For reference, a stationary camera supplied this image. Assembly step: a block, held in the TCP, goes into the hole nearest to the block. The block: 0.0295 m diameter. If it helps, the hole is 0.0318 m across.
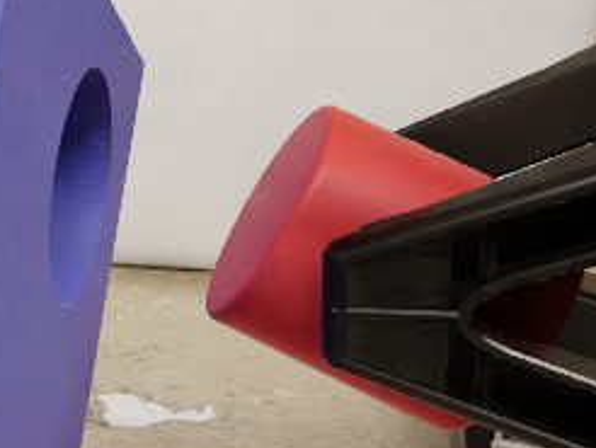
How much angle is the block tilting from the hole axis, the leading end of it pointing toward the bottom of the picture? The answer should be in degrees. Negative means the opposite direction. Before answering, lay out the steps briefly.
Leading end at (263, 210)
30 mm back along its center line: (499, 322)
If it were straight, that would be at (550, 241)
The difference has a component of 88.9 px toward the bottom of the picture
At about 8.67 px/mm, that's 88.9 / 8.67 = 10.3 mm
Its back end leans asin(10.3 / 30) = 20° that way, so its leading end points toward the top of the picture
=> -20

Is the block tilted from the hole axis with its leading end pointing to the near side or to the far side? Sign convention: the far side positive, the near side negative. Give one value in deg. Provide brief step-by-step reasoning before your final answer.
If it were straight, the block would be seen about 85° from end-on
It's seen about 101° from end-on
Its back end leans 101 - 85 = 16° to the far side, so its leading end points to the near side
=> -16

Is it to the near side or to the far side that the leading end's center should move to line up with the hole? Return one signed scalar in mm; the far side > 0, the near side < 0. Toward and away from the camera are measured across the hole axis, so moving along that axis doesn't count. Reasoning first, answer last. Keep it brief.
Leading end at (263, 210), hole at (82, 188)
Gap along the axis ≈ 22.5 mm
Pushed straight in, it lands at (81, 191)
Its miss has a component of 0.6 px to the near side
Scale that way ≈ 1.73 px/mm
Offset = 0.6 / 1.73 = 0.3 mm
=> +0.3

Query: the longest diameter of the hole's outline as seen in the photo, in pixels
241 px

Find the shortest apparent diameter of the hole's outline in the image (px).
55 px

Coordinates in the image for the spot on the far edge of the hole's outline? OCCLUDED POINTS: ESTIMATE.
(107, 191)

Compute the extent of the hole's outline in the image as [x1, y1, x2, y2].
[48, 67, 111, 306]

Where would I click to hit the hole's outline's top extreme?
(98, 67)

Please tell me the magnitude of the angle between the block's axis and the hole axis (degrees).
25°
